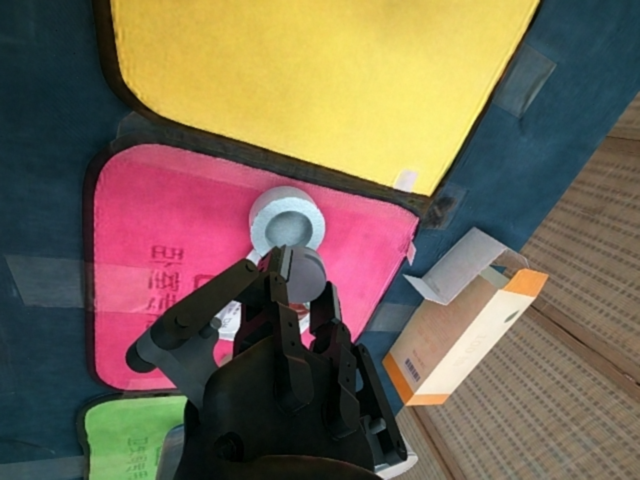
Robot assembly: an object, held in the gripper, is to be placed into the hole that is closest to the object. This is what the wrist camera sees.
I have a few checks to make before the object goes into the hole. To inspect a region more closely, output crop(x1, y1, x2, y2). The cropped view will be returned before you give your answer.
crop(220, 190, 350, 320)
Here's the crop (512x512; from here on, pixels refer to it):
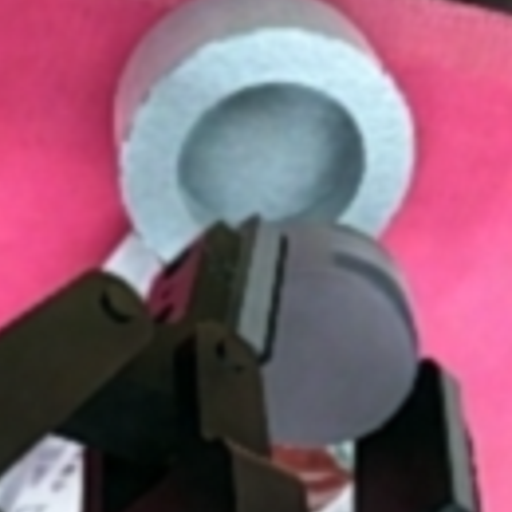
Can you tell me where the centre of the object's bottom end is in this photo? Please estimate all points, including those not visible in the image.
(310, 308)
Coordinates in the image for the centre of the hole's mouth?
(273, 169)
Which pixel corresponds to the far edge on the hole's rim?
(300, 243)
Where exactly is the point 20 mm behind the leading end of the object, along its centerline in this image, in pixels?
(314, 365)
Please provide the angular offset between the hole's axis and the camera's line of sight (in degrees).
30°
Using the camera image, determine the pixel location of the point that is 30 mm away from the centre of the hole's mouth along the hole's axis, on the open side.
(301, 244)
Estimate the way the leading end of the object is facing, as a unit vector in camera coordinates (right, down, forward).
[-0.11, -0.41, 0.91]
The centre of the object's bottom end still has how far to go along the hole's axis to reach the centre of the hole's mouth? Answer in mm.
30.5 mm
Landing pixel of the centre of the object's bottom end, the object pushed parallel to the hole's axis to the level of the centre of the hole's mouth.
(281, 228)
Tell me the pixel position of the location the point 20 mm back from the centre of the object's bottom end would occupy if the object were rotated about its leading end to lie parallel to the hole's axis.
(333, 373)
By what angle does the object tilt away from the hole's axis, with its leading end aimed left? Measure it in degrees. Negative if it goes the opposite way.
-8
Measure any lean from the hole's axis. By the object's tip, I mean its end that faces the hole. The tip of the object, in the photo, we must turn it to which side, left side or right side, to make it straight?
left
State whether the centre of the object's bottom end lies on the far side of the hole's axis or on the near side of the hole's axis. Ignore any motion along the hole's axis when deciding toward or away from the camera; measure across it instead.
far side
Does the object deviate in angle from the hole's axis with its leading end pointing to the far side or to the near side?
far side
